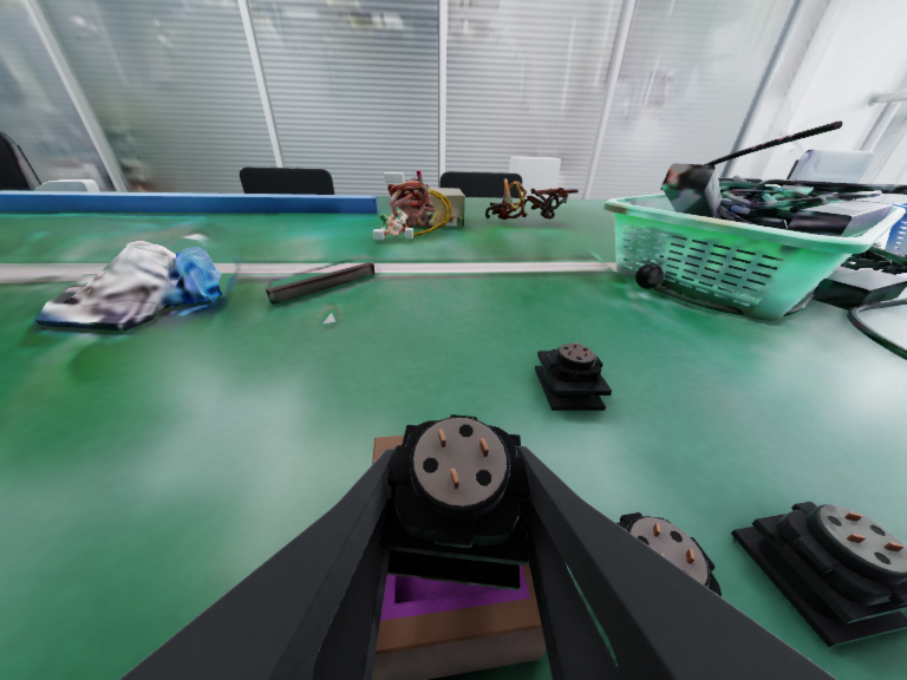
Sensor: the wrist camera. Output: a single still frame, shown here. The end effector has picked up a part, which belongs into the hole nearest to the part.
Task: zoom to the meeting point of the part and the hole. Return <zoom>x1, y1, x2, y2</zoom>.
<zoom>200, 230, 650, 680</zoom>
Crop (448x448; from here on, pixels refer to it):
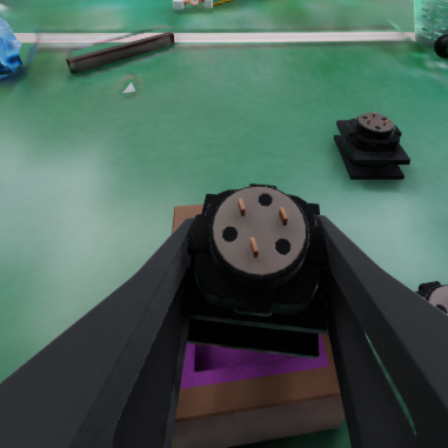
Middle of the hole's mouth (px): [247, 294]
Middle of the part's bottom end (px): [256, 274]
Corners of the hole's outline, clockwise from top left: [194, 248], [286, 238], [315, 354], [190, 372]
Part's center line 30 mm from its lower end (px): [258, 235]
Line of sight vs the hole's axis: 28°
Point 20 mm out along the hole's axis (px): [248, 265]
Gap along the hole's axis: 22.1 mm
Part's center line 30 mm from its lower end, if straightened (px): [259, 219]
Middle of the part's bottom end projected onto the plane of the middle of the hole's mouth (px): [254, 306]
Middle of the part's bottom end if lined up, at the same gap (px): [248, 261]
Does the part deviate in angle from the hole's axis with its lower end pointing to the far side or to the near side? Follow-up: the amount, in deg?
Far side, 10°
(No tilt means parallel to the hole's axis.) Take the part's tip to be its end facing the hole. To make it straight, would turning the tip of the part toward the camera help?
Yes
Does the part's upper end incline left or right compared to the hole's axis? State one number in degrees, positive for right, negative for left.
0
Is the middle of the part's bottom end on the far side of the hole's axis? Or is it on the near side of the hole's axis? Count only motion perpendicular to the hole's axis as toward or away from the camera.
Near side
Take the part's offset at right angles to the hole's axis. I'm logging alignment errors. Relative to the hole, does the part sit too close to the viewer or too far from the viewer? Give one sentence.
It sits too close to the viewer.
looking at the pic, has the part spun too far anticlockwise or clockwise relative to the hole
clockwise
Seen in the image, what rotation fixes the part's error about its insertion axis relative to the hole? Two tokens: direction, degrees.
anticlockwise 13
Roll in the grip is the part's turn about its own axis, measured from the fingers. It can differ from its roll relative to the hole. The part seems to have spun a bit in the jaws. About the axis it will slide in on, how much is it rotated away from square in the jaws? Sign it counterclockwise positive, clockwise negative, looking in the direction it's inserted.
-7°
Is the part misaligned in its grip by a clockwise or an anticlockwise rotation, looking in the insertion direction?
Clockwise
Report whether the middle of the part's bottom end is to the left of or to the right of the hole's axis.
Right
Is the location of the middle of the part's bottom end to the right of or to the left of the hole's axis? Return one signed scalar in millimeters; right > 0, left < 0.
3.2
